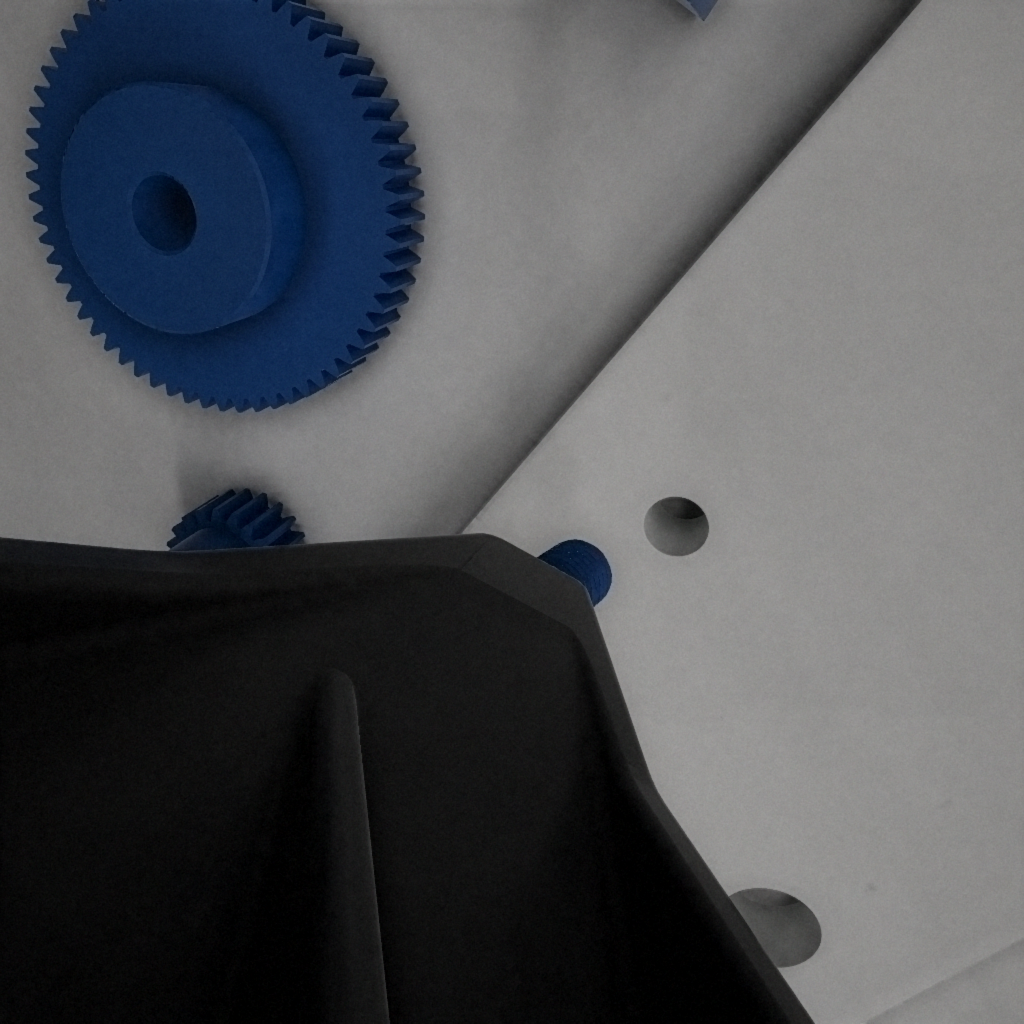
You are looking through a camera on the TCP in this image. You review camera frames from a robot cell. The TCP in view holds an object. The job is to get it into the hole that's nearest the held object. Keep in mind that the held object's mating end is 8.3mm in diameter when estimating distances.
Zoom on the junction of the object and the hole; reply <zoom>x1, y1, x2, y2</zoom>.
<zoom>470, 410, 740, 680</zoom>
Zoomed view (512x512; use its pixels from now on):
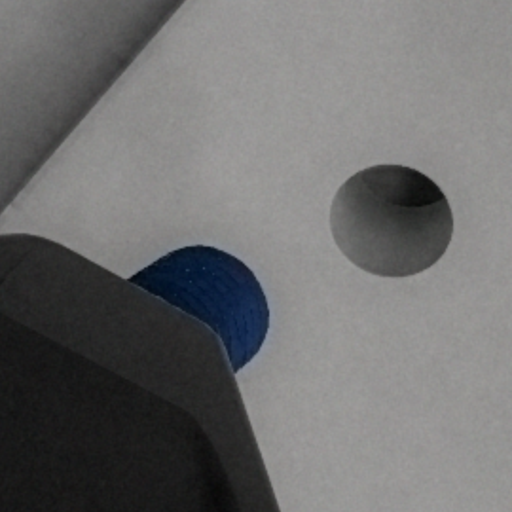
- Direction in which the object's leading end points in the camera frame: [0.44, -0.22, 0.87]
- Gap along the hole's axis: 26.9 mm
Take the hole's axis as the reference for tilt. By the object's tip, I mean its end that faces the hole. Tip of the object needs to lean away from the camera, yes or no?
No
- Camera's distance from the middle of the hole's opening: 13.1 cm
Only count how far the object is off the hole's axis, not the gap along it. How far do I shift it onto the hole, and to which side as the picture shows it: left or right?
9.3 mm to the right
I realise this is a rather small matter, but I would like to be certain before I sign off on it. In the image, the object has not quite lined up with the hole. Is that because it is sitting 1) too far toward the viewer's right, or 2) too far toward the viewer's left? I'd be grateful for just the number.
2
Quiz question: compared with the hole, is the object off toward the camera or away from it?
Toward it
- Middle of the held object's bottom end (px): (206, 308)
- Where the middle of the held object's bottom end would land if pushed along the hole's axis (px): (281, 156)
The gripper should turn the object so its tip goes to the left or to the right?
So the tip goes to the left.
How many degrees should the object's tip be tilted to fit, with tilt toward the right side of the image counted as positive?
-12°
